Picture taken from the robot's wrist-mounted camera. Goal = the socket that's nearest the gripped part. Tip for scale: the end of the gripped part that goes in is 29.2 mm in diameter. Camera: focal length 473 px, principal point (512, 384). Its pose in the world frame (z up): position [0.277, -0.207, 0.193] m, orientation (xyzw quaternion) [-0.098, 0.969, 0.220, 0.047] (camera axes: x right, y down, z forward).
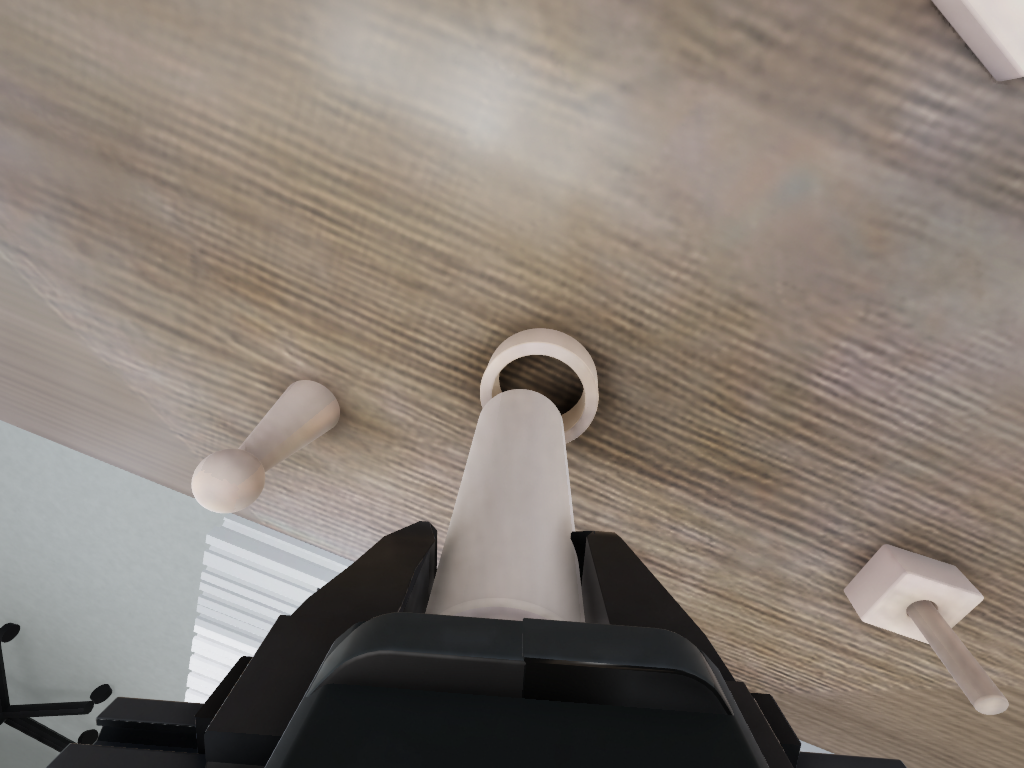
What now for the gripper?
Tilt the gripped part's rear end 4° left and 4° farther from the camera, pivoting on its leading end. Move the gripped part 4 mm right and 10 mm closer to the camera. Then guide it straight in.

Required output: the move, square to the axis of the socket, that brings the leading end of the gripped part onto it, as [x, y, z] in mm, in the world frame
[-3.7, -9.8, 0.0]

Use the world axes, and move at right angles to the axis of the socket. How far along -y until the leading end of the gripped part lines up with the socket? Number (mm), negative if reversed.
10
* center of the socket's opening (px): (538, 398)
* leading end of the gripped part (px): (520, 428)
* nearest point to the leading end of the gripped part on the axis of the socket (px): (536, 405)
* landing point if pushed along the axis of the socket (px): (522, 420)
